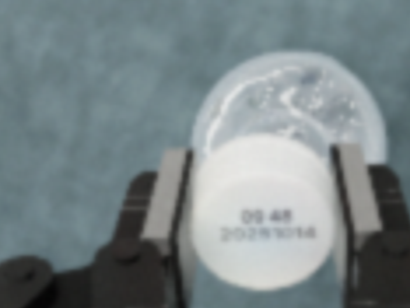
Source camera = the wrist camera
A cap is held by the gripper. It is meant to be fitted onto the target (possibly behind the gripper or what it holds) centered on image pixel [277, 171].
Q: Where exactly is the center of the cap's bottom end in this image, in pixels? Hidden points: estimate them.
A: (263, 196)

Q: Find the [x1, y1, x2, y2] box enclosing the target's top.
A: [229, 123, 326, 218]

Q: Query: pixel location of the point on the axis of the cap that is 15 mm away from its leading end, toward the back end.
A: (263, 236)

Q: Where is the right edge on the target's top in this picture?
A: (327, 172)

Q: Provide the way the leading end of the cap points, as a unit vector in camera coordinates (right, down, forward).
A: [0.03, -0.33, 0.94]

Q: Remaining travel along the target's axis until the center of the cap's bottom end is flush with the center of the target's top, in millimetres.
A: Unclear when looking along the axis: probably 23 to 45 mm. A side view would settle it.

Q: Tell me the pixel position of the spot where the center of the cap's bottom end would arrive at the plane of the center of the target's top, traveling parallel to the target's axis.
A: (275, 172)

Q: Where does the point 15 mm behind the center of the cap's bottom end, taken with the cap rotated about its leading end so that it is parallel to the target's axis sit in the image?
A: (256, 210)

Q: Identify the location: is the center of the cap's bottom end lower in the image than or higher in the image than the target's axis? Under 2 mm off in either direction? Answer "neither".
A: neither

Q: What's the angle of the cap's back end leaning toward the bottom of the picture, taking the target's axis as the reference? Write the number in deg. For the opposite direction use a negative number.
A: 21.1

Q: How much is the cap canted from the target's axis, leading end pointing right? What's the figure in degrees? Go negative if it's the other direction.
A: -5.0

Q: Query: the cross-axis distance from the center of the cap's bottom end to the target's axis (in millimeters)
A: 1 mm
